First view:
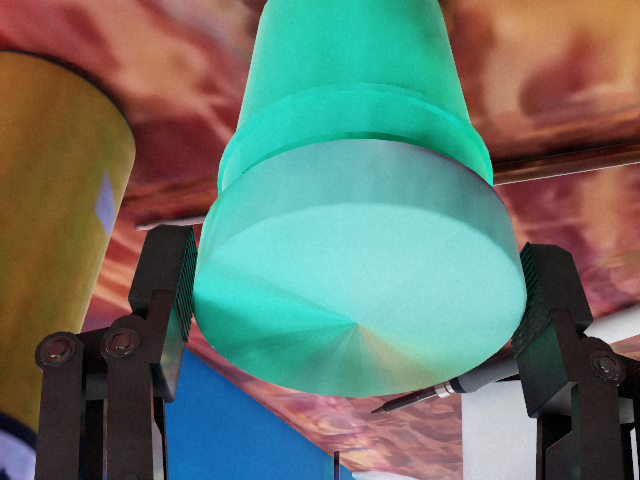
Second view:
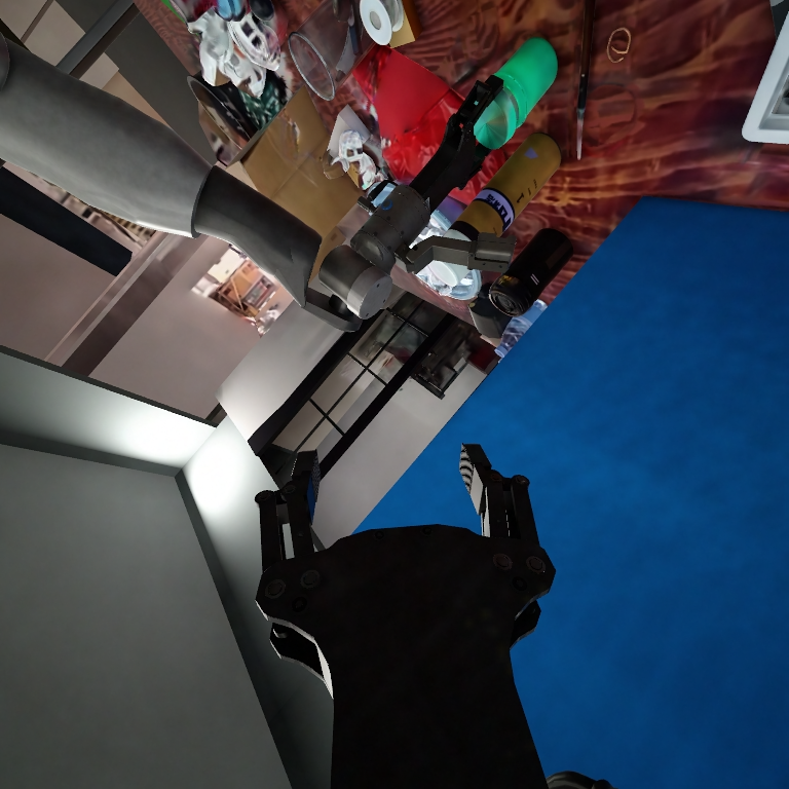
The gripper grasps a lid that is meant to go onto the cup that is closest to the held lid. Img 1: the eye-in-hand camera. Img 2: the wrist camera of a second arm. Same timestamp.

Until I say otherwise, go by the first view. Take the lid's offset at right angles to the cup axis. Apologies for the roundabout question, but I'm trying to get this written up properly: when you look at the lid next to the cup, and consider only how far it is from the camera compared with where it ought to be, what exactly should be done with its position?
Move it farther from the camera

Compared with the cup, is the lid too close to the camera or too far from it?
Too close

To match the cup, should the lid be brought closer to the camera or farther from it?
Farther

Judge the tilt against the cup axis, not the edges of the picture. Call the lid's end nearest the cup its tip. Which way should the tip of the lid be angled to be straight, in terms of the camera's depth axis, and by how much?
Toward the camera, 5°
